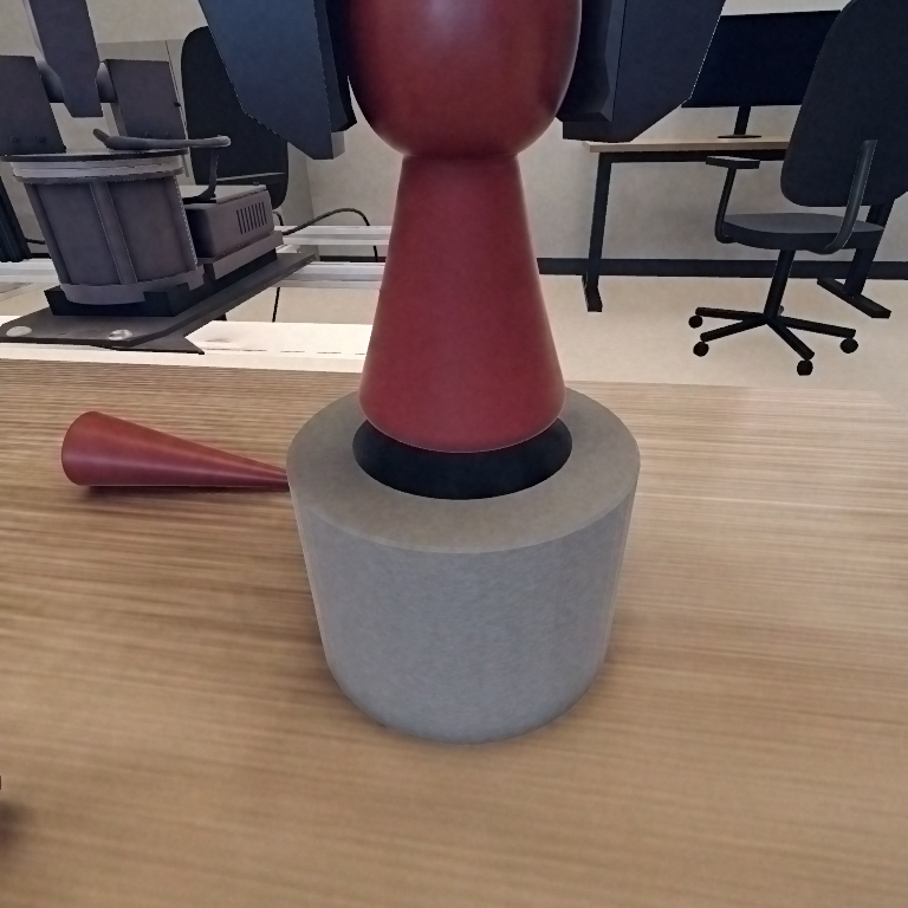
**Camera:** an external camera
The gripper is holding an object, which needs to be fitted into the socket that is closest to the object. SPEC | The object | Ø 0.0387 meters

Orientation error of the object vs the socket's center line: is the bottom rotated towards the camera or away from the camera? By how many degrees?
5° away
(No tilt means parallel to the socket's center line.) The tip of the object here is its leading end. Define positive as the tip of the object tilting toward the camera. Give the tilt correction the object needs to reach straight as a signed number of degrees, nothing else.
5
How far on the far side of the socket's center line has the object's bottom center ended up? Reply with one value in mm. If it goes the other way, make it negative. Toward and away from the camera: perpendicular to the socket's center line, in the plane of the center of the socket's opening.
-0.1
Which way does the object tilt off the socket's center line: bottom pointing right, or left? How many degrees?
1° left
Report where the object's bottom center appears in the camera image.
(461, 399)
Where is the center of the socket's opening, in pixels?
(461, 436)
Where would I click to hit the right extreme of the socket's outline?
(570, 434)
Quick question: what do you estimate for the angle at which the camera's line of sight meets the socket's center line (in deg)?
61
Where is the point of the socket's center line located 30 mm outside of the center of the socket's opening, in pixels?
(459, 283)
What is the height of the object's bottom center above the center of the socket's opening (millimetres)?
8.1
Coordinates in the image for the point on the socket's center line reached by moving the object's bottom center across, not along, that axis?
(461, 399)
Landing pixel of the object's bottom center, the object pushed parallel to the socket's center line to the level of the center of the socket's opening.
(462, 436)
